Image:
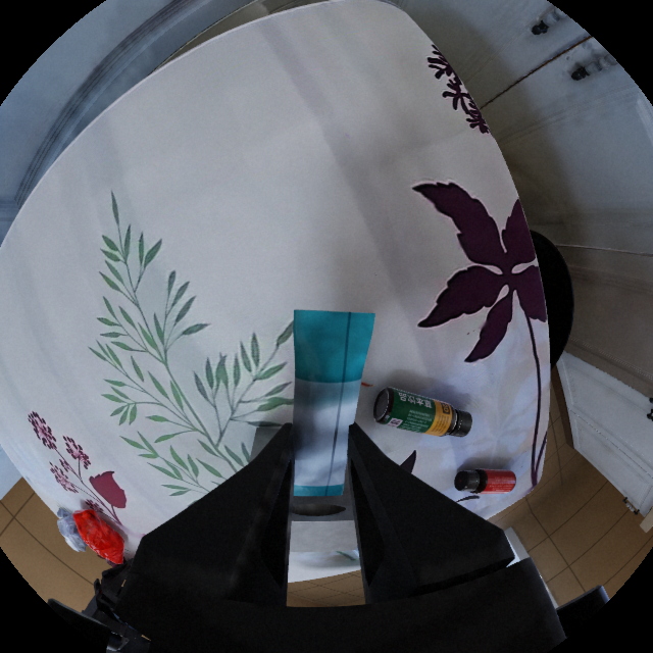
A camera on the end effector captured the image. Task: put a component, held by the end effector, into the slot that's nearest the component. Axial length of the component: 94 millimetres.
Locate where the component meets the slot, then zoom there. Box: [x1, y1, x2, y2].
[190, 300, 440, 550]
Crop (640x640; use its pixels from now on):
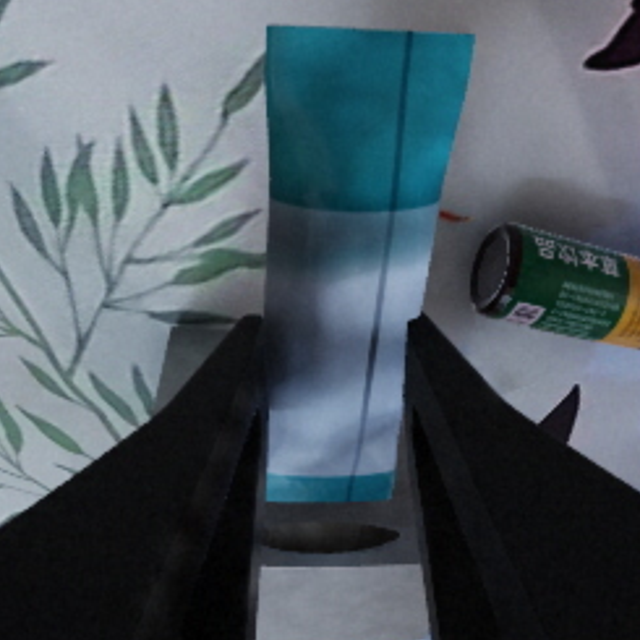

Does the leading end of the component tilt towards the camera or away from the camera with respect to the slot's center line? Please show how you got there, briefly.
Leading end at [324, 500]
50 mm back along its center line: [344, 313]
If it were straight, that would be at [344, 296]
The difference has a component of 16.0 px towards the camera
At about 3.74 px/mm, that's 16.0 / 3.74 = 4.3 mm
Its rear end leans asin(4.3 / 50) = 5° that way, so its leading end points away from the camera
Final answer: Away

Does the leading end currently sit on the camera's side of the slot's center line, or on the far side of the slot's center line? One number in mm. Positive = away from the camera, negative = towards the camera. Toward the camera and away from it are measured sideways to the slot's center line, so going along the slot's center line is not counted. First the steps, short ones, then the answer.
Leading end at [324, 500], slot at [322, 537]
Gap along the axis ≈ 8.7 mm
Pushed straight in, it lands at [321, 525]
Its miss has a component of 11.1 px away from the camera
Scale that way ≈ 3.78 px/mm
Offset = 11.1 / 3.78 = 2.9 mm
Final answer: 2.9
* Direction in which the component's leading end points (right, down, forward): [-0.08, 0.93, 0.35]
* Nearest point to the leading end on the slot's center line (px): [325, 512]
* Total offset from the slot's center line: 3.0 mm
